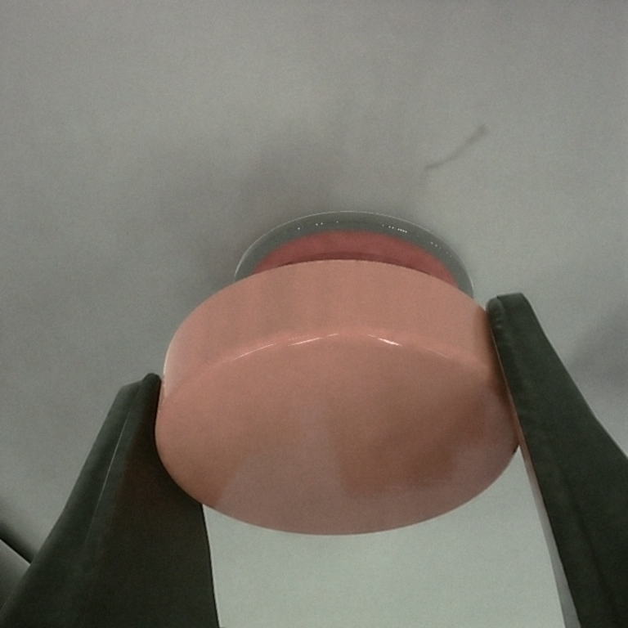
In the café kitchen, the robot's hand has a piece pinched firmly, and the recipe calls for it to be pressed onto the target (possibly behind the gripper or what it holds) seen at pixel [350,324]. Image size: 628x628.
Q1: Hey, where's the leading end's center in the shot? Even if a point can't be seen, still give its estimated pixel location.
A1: x=335, y=384
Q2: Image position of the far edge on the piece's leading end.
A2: x=332, y=472
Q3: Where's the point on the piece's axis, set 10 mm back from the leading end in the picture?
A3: x=337, y=435
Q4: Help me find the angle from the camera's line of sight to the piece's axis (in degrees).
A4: 52°
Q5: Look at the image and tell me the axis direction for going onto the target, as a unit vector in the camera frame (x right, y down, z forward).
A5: [0.08, -0.80, 0.60]
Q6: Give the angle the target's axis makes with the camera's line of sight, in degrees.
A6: 54°
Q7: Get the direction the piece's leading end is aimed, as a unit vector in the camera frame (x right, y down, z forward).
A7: [-0.01, -0.73, 0.69]
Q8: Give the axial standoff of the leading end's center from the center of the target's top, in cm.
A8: 3.23 cm
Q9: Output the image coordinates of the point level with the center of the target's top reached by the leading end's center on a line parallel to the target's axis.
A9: x=346, y=240
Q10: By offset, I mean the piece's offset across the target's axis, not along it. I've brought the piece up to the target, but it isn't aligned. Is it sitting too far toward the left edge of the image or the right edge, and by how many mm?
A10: The left edge, 2.1 mm
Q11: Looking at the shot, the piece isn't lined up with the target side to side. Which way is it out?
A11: Left
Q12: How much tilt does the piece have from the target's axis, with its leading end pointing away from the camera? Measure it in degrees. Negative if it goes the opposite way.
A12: +7
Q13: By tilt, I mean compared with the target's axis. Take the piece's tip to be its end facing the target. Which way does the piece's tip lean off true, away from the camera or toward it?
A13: Away
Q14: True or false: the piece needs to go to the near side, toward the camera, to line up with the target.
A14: False
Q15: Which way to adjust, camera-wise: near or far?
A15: Far.
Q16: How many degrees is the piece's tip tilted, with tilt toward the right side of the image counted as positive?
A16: -5°
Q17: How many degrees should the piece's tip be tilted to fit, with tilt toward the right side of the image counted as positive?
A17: 5°
